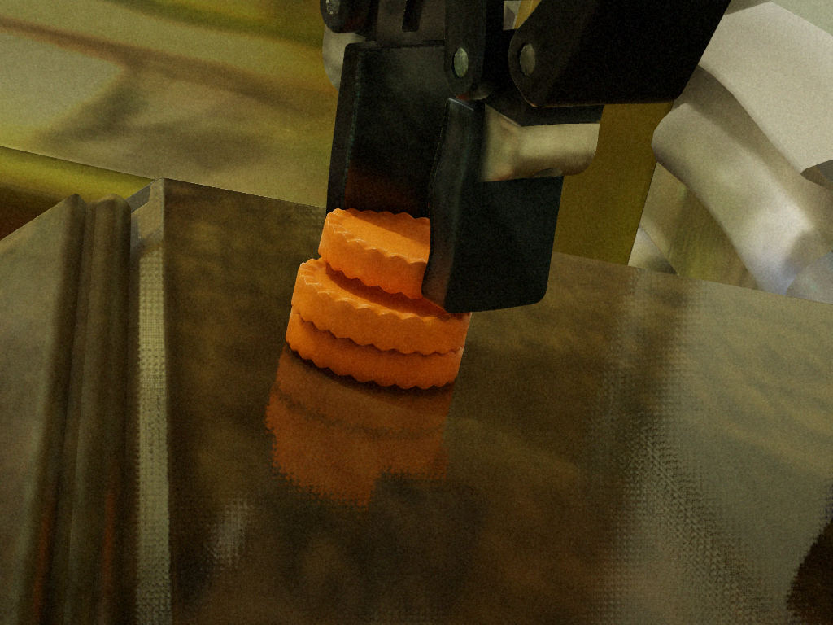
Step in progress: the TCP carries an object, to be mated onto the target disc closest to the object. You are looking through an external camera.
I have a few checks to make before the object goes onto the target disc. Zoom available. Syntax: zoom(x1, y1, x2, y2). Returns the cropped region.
zoom(220, 90, 600, 470)
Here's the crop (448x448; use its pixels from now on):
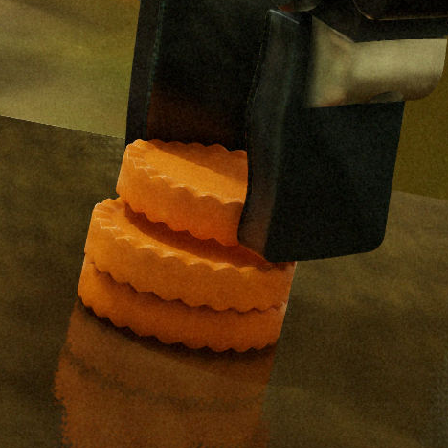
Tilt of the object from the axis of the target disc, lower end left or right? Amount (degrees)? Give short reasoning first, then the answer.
Lower end at (216, 214)
10 mm back along its center line: (232, 152)
If it were straight, that would be at (230, 152)
The difference has a component of 1.3 px right
At about 6.57 px/mm, that's 1.3 / 6.57 = 0.2 mm
Its back end leans asin(0.2 / 10) = 1° that way, so its lower end points left
Final answer: 1° left
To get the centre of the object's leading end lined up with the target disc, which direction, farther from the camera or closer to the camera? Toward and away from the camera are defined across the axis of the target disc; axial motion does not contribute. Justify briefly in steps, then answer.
Lower end at (216, 214), target disc at (196, 230)
Gap along the axis ≈ 1.6 mm
Pushed straight on, it lands at (214, 223)
Its miss has a component of 10.5 px farther from the camera
Scale that way ≈ 1.79 px/mm
Offset = 10.5 / 1.79 = 5.9 mm
Final answer: Closer
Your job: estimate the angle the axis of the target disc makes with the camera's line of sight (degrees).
74
